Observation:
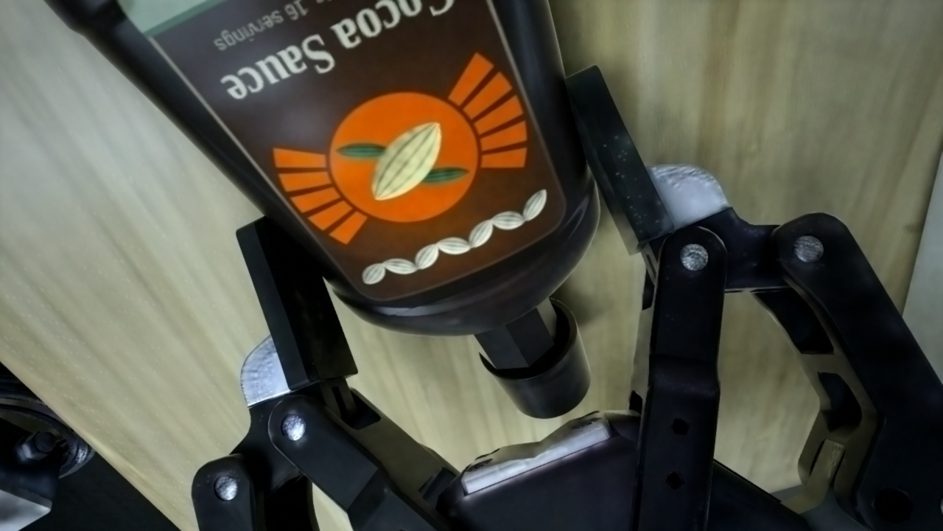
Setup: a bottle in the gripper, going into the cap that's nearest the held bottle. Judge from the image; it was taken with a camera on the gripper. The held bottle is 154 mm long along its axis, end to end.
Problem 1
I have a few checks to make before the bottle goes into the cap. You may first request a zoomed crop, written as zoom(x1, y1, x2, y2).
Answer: zoom(330, 80, 700, 450)
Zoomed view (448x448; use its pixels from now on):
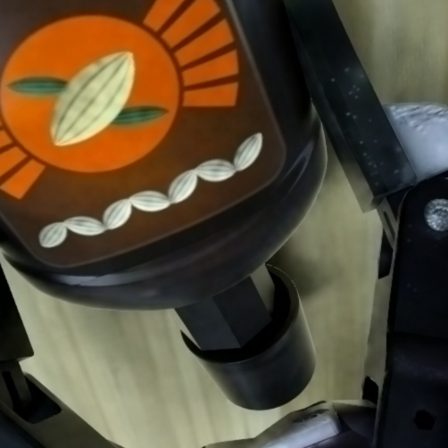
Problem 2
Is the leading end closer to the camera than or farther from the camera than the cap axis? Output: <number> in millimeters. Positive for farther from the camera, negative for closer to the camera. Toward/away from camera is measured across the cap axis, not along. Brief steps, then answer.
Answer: Leading end at x=226, y=306, cap at x=237, y=309
Gap along the axis ≈ 3.2 mm
Pushed straight in, it lands at x=230, y=314
Its miss has a component of 1.2 px closer to the camera
Scale that way ≈ 3.02 px/mm
Offset = 1.2 / 3.02 = 0.4 mm
Answer: -0.4
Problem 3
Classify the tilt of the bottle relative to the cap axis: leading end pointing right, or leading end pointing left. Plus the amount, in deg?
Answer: 1° right
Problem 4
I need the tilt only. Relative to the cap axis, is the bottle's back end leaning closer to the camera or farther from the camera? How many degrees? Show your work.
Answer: Leading end at x=226, y=306
50 mm back along its center line: x=147, y=169
If it were straight, that would be at x=149, y=161
The difference has a component of 6.1 px closer to the camera
At about 2.88 px/mm, that's 6.1 / 2.88 = 2.1 mm
Its back end leans asin(2.1 / 50) = 2° that way, so its leading end points farther from the camera
Answer: 2° closer
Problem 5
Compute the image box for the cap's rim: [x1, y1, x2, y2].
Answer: [187, 267, 290, 356]
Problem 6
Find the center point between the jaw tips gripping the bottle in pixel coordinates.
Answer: x=94, y=63
